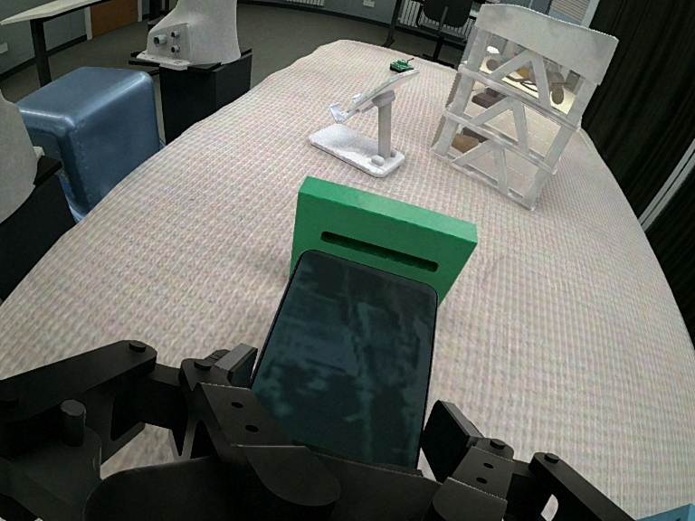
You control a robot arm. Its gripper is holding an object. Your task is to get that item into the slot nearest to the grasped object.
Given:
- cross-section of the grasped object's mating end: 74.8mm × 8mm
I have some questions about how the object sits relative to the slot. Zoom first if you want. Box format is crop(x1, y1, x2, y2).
crop(220, 111, 630, 521)
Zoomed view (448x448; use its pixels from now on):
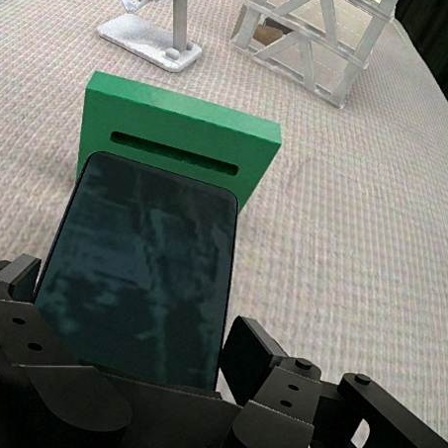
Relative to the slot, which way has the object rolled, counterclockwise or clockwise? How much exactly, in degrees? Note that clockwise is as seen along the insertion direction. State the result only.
2 degrees clockwise
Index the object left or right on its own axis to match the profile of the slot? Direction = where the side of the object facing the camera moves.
Left
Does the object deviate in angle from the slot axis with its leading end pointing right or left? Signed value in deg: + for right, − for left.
1
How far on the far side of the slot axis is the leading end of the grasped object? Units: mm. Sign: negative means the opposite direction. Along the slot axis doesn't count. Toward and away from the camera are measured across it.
-18.2
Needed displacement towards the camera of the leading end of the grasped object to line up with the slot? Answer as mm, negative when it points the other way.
-18.2
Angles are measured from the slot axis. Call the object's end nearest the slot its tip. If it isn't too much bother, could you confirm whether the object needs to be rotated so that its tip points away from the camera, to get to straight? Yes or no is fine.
Yes
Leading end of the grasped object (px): (165, 172)
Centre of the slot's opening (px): (175, 153)
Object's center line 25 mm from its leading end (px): (155, 216)
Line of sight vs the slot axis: 44 degrees
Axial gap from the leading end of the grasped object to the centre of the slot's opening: 33.0 mm
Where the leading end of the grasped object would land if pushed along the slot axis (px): (175, 128)
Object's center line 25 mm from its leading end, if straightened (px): (156, 214)
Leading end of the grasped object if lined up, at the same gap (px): (166, 197)
